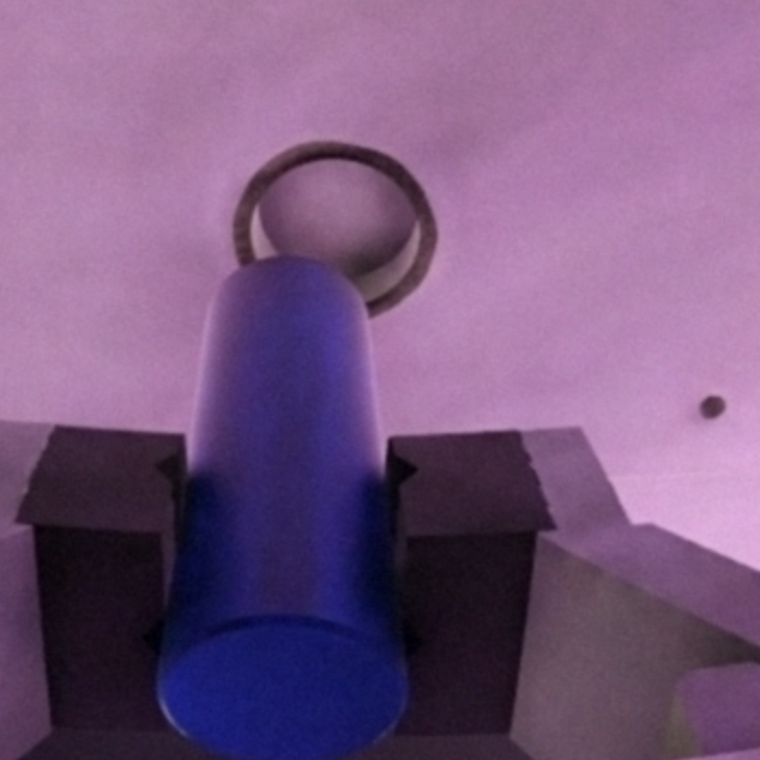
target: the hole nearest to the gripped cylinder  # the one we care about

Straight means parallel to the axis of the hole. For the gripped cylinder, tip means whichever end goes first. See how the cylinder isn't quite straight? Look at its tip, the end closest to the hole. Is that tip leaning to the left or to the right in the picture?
Left

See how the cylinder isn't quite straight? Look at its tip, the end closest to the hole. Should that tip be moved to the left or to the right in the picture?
Right

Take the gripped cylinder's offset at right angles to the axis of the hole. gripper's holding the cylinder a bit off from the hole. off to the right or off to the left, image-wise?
to the left

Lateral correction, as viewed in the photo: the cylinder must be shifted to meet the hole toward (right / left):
Right

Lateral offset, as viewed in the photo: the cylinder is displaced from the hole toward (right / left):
Left

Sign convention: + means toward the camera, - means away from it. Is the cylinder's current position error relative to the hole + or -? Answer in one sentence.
The error is -.

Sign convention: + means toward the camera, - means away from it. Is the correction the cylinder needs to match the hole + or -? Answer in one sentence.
The correction is +.

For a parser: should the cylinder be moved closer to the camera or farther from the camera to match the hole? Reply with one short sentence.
It should be moved closer to the camera.
